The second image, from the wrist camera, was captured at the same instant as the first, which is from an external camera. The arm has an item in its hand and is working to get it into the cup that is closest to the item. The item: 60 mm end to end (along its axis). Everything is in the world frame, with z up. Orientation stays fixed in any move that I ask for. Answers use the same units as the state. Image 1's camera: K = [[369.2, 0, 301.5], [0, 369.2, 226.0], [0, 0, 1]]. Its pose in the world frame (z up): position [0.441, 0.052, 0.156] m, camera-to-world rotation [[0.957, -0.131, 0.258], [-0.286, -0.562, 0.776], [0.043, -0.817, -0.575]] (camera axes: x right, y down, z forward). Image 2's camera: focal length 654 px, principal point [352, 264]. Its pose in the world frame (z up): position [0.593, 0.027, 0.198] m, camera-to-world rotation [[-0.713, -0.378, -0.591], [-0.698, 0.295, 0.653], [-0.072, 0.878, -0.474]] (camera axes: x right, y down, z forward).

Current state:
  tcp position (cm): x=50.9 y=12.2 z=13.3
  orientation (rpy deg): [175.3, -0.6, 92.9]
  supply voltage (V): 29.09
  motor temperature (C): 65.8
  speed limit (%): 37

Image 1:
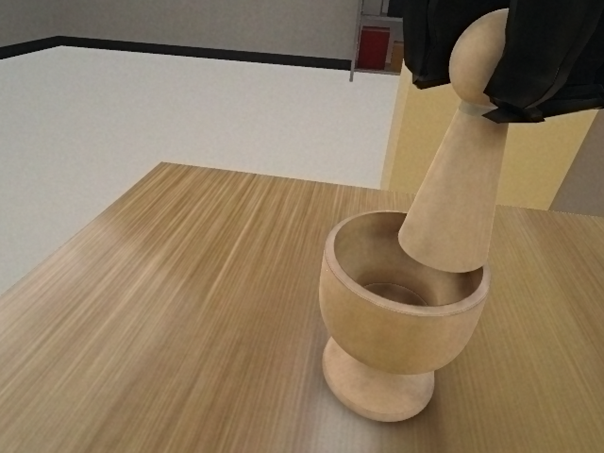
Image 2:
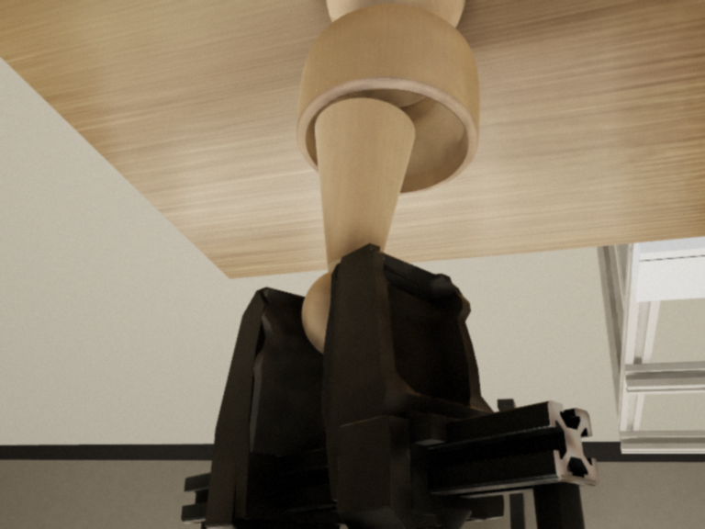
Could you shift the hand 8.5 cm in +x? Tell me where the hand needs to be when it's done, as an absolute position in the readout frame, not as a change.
x=59.4 y=12.2 z=13.3
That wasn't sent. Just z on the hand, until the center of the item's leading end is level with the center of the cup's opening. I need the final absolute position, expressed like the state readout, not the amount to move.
x=50.9 y=12.2 z=13.0
